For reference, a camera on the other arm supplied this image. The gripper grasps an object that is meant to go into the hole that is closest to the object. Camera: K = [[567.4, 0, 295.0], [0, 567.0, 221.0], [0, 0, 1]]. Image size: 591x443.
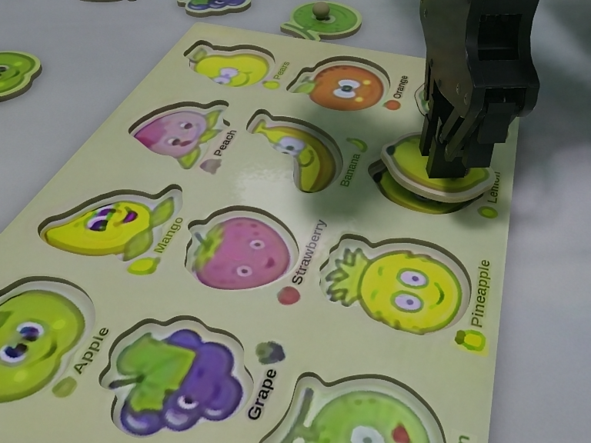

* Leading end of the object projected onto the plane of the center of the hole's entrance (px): (435, 174)
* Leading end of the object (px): (436, 168)
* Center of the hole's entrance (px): (425, 178)

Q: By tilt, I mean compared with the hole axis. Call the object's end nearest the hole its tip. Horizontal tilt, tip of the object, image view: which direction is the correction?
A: Right
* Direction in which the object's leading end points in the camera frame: [-0.08, 0.68, 0.73]

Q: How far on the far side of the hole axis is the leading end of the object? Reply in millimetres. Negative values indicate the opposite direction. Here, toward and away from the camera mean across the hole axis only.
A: 5
